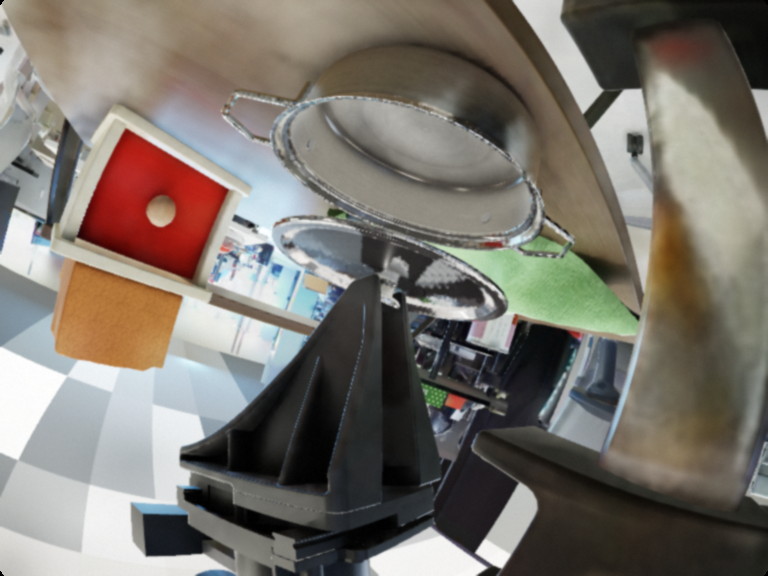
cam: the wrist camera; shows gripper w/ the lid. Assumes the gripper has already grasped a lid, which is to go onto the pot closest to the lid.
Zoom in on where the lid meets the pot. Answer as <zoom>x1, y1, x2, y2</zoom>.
<zoom>160, 0, 630, 470</zoom>
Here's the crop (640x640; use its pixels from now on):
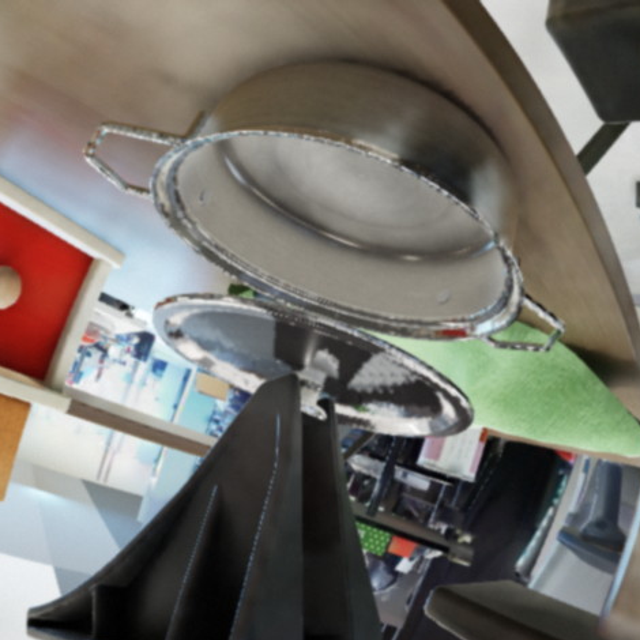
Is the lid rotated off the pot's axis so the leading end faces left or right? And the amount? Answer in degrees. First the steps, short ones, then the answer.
Leading end at [309, 375]
10 mm back along its center line: [298, 406]
If it were straight, that would be at [297, 406]
The difference has a component of 0.5 px right
At about 3.42 px/mm, that's 0.5 / 3.42 = 0.1 mm
Its rear end leans asin(0.1 / 10) = 1° that way, so its leading end points left
Final answer: 1 degree left
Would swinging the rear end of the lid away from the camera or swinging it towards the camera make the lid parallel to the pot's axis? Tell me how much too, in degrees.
6 degrees away
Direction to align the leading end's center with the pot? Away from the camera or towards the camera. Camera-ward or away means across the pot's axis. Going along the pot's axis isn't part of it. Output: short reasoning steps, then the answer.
Leading end at [309, 375], pot at [328, 264]
Gap along the axis ≈ 25.4 mm
Pushed straight on, it lands at [336, 298]
Its miss has a component of 29.3 px away from the camera
Scale that way ≈ 1.24 px/mm
Offset = 29.3 / 1.24 = 23.6 mm
Final answer: towards
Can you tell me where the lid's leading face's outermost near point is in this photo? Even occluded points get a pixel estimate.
[336, 314]
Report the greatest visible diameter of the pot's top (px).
395
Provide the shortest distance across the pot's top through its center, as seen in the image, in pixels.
168
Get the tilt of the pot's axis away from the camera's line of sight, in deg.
67
